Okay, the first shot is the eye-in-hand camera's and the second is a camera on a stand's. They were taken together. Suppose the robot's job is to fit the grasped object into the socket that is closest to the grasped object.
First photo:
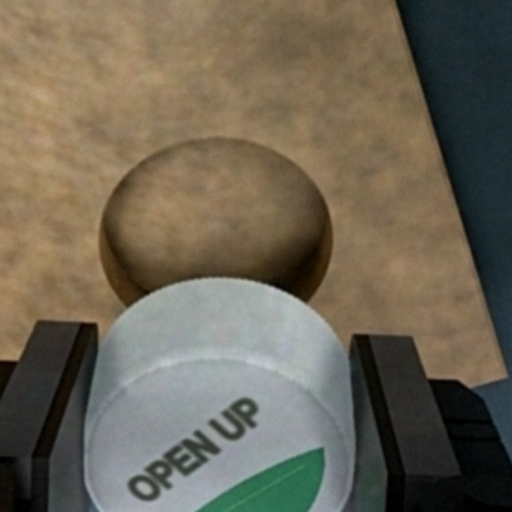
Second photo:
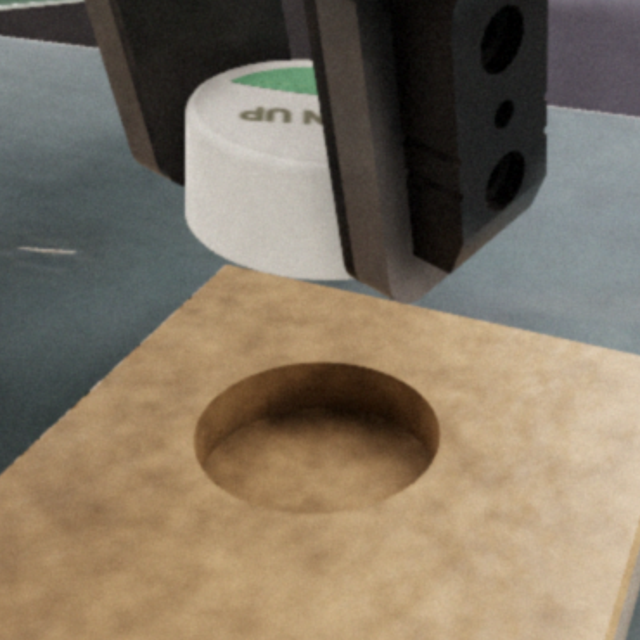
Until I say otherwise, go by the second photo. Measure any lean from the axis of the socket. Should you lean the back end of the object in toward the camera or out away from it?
away

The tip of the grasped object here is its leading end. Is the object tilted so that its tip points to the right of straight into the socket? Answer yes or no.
no

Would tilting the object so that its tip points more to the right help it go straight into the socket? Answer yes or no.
yes

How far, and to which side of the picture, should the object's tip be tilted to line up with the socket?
3.3° to the right
